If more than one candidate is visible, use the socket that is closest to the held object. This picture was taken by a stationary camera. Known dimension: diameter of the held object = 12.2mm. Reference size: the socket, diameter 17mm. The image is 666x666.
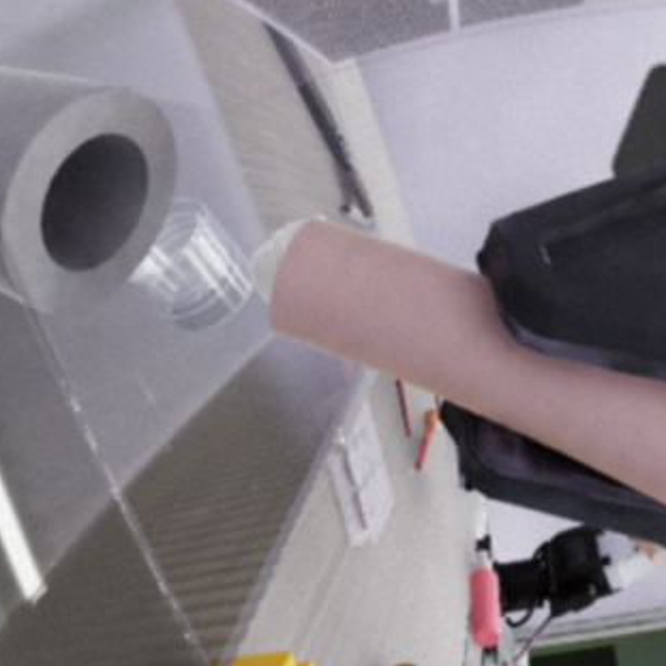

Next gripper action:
Tilt the held object's tail end 5° toward the bottom of the picture and 6° toward the viewer, pivoting on its leading end. Then guide it straight in.

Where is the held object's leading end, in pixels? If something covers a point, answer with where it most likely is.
(297, 275)

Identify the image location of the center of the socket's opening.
(97, 203)

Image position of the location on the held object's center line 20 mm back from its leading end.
(494, 350)

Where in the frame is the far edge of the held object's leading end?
(314, 283)

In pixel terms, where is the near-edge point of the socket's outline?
(48, 187)

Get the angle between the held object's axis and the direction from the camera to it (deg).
72

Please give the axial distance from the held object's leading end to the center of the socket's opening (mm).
27

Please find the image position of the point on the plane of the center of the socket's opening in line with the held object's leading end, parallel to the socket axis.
(99, 199)
